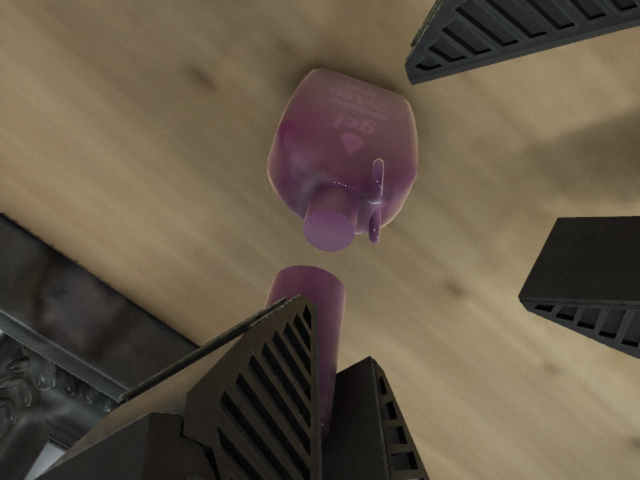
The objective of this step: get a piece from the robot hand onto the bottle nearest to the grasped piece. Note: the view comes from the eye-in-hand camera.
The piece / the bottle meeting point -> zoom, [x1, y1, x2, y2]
[200, 170, 380, 350]
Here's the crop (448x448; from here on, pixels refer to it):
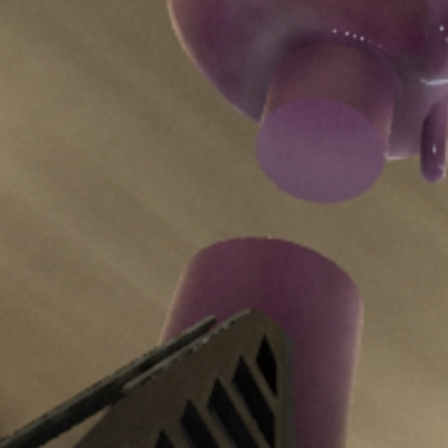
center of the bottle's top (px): [320, 151]
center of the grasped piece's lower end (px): [272, 294]
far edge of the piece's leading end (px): [261, 350]
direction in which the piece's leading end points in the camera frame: [0.16, -0.71, 0.68]
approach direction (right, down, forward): [0.13, -0.60, 0.79]
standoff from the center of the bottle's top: 16.1 mm
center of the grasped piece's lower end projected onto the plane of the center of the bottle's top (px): [298, 175]
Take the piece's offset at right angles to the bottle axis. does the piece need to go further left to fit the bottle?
no
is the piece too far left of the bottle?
yes
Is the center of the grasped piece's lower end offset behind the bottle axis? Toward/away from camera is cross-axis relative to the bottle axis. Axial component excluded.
yes
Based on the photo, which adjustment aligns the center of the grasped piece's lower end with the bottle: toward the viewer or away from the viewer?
toward
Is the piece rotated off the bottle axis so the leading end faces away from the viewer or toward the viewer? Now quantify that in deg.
toward, 9 deg
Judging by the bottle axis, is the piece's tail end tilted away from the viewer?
yes
